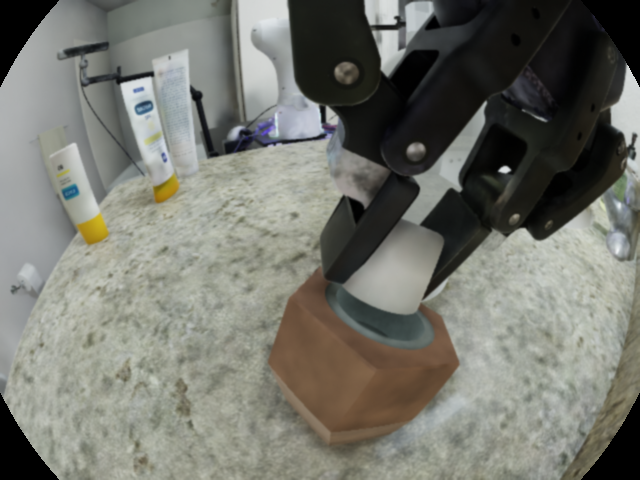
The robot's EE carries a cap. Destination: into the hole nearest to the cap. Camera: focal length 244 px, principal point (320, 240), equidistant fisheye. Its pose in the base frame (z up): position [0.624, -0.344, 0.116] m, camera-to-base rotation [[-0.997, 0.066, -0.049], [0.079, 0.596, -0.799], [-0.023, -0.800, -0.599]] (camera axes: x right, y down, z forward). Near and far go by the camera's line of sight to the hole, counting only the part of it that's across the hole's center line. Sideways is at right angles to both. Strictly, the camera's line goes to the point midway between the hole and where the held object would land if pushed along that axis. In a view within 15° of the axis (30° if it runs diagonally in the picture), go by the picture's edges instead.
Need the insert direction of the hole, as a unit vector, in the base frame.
[0.37, 0.32, -0.87]

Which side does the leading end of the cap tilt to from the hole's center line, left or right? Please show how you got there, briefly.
Leading end at (378, 293)
20 mm back along its center line: (402, 234)
If it were straight, that would be at (404, 236)
The difference has a component of 2.9 px left
At about 3.29 px/mm, that's 2.9 / 3.29 = 0.9 mm
Its tail end leans asin(0.9 / 20) = 3° that way, so its leading end points right
=> Right

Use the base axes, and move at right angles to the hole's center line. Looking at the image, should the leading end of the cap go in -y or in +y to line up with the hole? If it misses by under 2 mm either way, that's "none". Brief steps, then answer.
Move right ≈ 3.1 mm, along [-0.81, 0.57, -0.14]
Move away from the camera ≈ -3.8 mm, along [-0.45, -0.76, -0.47]
y: 3.1 × 0.57 + -3.8 × -0.76 = 4.7 mm
=> +y

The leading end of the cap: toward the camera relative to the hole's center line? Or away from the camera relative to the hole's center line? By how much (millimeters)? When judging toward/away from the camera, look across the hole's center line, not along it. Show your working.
Leading end at (378, 293), hole at (381, 309)
Gap along the axis ≈ 2.8 mm
Pushed straight in, it lands at (375, 301)
Its miss has a component of 4.9 px away from the camera
Scale that way ≈ 1.27 px/mm
Offset = 4.9 / 1.27 = 3.9 mm
=> 3.9 mm away

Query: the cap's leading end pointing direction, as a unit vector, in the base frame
[0.37, 0.40, -0.84]

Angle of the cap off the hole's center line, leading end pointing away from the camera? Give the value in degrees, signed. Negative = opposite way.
-4

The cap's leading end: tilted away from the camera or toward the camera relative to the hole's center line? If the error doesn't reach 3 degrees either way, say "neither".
Toward

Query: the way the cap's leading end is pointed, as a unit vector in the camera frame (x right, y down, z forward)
[-0.32, 0.93, 0.17]

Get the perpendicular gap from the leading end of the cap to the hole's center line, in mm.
4.9
